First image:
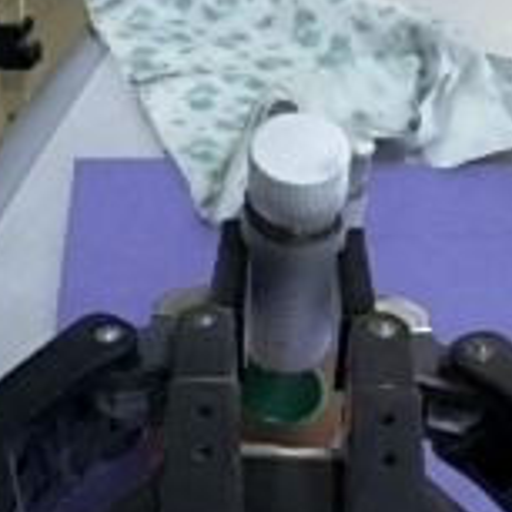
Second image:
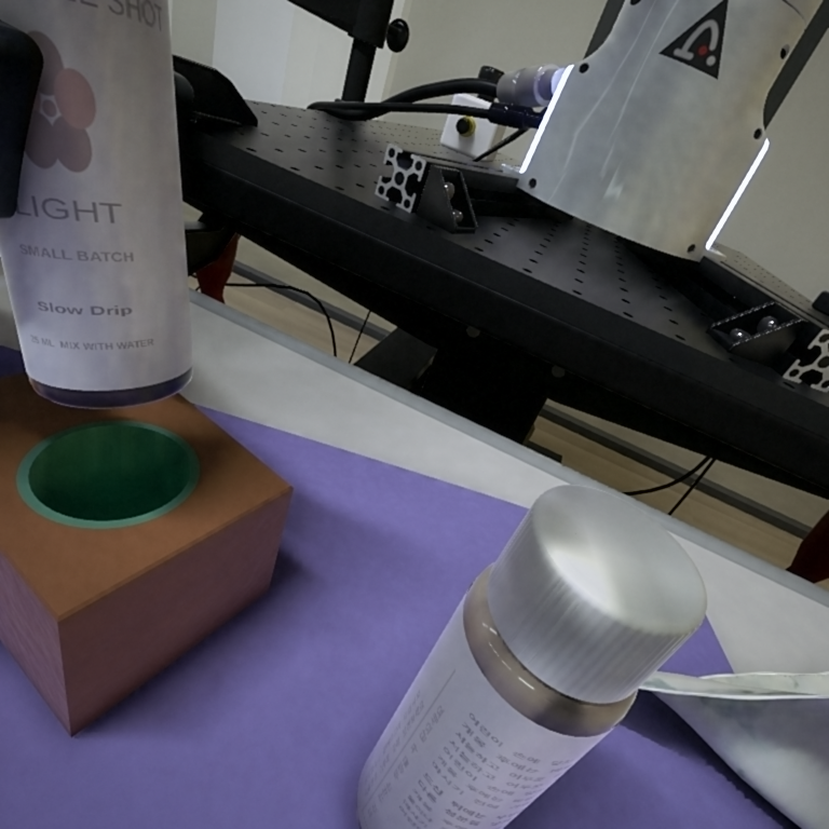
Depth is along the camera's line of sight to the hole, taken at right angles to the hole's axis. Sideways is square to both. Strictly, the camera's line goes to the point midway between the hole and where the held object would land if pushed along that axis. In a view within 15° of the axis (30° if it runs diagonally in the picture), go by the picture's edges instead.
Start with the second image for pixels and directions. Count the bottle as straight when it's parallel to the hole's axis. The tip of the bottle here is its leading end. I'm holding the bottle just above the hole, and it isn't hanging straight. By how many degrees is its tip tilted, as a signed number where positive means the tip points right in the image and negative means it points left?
6.1°
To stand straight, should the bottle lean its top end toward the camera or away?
toward
